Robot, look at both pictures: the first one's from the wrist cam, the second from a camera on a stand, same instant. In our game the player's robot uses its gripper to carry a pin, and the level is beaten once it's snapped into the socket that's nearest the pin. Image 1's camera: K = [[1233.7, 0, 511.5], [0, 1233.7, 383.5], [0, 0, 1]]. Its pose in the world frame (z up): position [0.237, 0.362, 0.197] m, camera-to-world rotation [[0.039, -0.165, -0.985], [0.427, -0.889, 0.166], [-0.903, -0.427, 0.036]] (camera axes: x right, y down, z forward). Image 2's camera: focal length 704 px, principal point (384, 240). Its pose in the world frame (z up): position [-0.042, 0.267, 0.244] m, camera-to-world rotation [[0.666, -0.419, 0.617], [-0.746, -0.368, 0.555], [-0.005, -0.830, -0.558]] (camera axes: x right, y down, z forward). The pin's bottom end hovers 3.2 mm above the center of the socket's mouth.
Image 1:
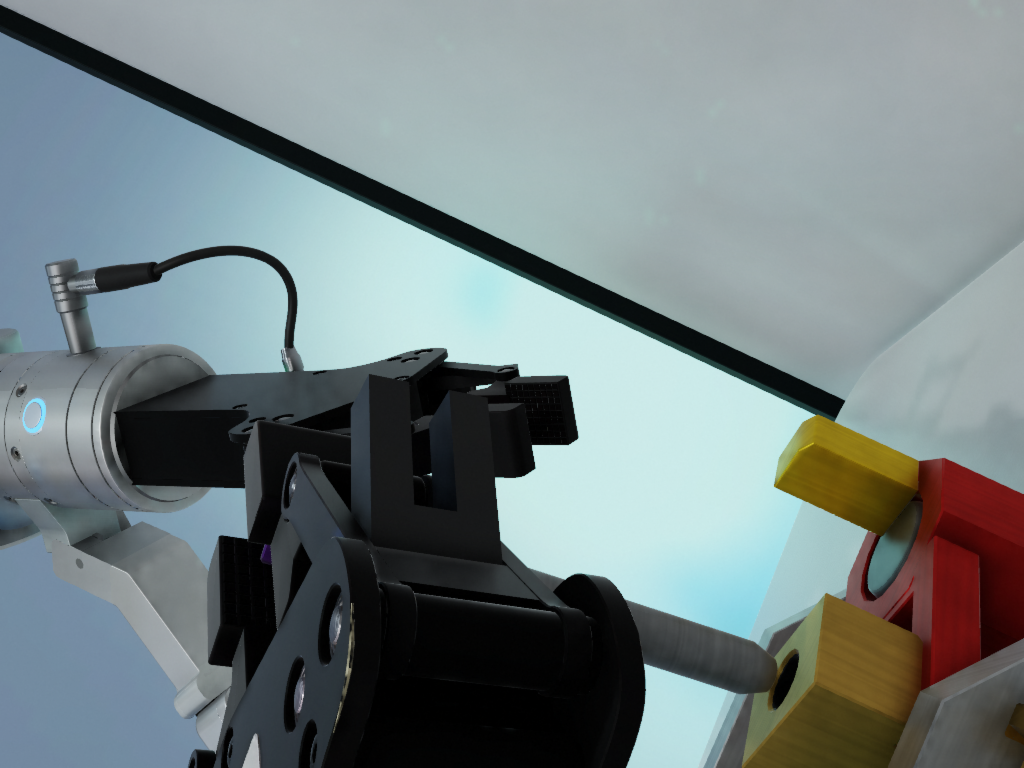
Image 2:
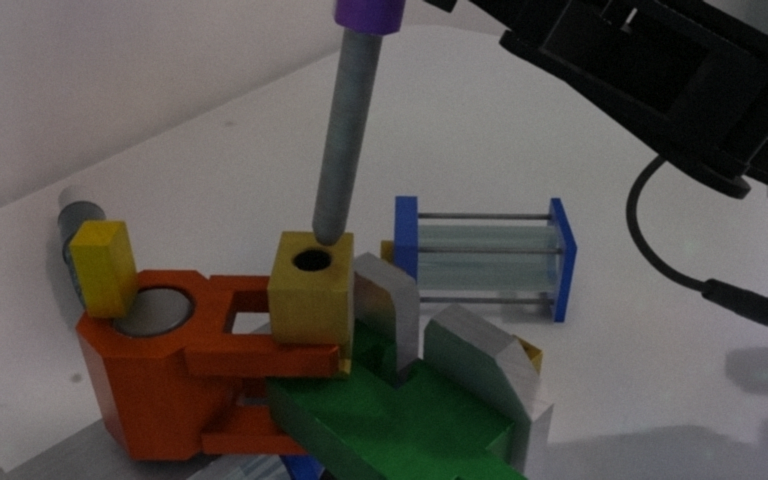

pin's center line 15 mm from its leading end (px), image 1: (677, 645)
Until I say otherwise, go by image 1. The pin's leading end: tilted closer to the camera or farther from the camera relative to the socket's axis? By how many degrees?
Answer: farther, 9°
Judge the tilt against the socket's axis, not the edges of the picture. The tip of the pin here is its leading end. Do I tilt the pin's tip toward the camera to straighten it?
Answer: Yes.
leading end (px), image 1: (770, 675)
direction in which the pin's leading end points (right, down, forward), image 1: [0.94, 0.33, 0.13]
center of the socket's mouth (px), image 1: (783, 680)
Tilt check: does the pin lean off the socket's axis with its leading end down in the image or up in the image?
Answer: up
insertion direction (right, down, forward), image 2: [0.01, 0.83, 0.56]
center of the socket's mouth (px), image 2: (313, 259)
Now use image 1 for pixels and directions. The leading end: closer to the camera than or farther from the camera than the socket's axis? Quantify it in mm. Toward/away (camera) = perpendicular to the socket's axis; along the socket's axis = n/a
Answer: closer, 4.2 mm
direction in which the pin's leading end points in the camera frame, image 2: [-0.19, 0.83, 0.53]
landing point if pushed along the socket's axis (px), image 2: (326, 252)
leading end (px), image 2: (326, 240)
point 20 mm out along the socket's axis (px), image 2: (307, 185)
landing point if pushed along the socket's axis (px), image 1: (790, 685)
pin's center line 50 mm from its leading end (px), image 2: (363, 34)
